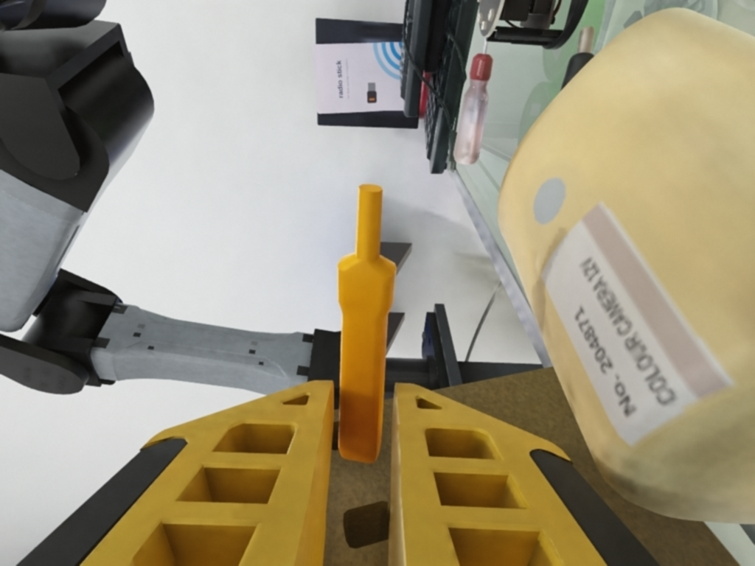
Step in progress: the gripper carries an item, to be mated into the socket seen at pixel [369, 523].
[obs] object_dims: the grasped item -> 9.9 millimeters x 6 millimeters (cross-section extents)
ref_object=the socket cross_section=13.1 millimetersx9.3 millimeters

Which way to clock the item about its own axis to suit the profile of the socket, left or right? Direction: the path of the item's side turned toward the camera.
Right
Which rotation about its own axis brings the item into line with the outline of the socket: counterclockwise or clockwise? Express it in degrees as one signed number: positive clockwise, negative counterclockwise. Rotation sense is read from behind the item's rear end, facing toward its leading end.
-25
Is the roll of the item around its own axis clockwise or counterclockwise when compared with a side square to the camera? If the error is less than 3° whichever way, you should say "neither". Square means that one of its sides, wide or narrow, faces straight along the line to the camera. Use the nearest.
Clockwise
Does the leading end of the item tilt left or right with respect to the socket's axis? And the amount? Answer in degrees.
0°
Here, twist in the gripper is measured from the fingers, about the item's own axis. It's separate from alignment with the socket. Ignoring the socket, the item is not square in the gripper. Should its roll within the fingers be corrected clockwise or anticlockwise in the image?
Anticlockwise
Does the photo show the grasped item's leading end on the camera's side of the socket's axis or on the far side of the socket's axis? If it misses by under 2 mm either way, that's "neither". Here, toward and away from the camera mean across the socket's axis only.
Far side
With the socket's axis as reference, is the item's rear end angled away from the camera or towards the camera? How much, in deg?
0°
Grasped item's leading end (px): [359, 451]
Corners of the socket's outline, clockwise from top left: [340, 511], [389, 499], [400, 536], [347, 551]
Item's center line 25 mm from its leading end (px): [362, 384]
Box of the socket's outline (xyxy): [340, 499, 400, 551]
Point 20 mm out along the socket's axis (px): [372, 483]
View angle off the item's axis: 31°
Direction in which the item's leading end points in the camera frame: [-0.05, 0.80, 0.60]
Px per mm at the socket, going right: 4.0
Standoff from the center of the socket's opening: 17 mm
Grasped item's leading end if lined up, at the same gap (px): [372, 491]
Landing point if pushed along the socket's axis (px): [358, 485]
